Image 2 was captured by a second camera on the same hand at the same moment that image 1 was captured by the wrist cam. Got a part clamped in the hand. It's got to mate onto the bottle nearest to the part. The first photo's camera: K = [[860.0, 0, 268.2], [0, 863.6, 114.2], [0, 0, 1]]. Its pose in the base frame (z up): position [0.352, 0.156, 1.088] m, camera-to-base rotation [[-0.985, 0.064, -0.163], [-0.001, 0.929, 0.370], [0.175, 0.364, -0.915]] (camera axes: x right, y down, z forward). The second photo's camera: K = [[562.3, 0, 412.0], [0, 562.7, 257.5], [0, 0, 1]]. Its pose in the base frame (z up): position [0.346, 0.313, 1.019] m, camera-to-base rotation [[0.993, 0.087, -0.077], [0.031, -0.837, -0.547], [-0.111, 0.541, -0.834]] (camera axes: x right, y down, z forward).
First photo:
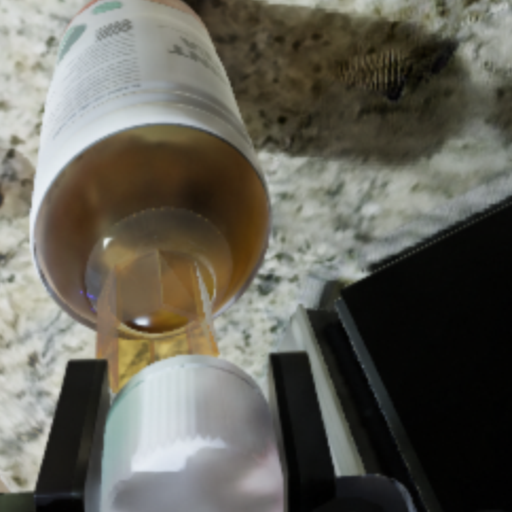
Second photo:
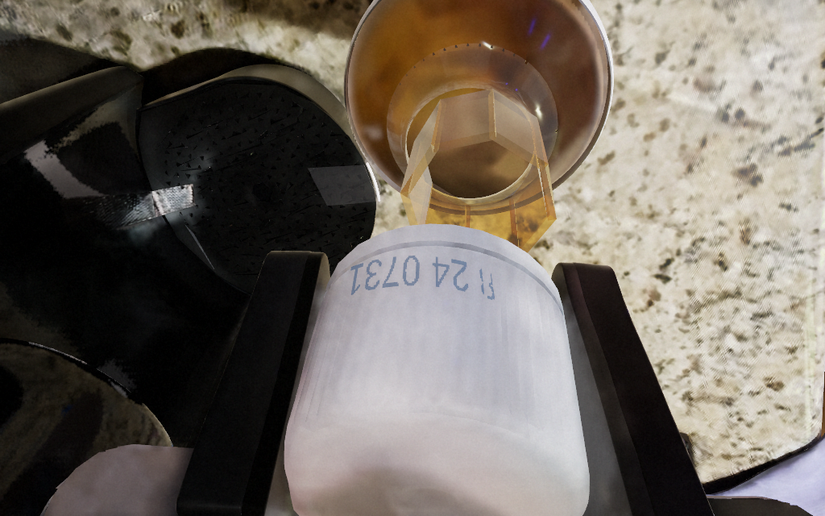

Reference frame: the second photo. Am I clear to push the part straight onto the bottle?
Not yet. Tilt the part's back end 7° toward the camera, pivoting on its leading end. Shift the part 4.1 mm right and 2.9 mm toward the camera. Then push it straight on.
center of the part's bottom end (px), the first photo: [188, 430]
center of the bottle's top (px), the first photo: [158, 355]
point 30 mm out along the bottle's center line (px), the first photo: [168, 460]
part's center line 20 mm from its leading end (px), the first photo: [197, 506]
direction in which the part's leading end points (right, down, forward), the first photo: [-0.16, -0.26, 0.95]
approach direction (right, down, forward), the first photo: [-0.17, -0.36, 0.91]
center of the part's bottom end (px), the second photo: [441, 320]
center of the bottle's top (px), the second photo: [478, 206]
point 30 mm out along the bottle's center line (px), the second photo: [474, 323]
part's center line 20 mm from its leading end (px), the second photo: [429, 462]
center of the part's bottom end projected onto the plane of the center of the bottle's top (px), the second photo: [452, 220]
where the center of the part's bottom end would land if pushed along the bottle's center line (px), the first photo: [177, 341]
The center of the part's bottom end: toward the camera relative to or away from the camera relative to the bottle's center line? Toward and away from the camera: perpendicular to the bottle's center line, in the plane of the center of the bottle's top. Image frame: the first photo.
toward
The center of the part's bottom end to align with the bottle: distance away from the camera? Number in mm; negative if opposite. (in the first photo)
2.8
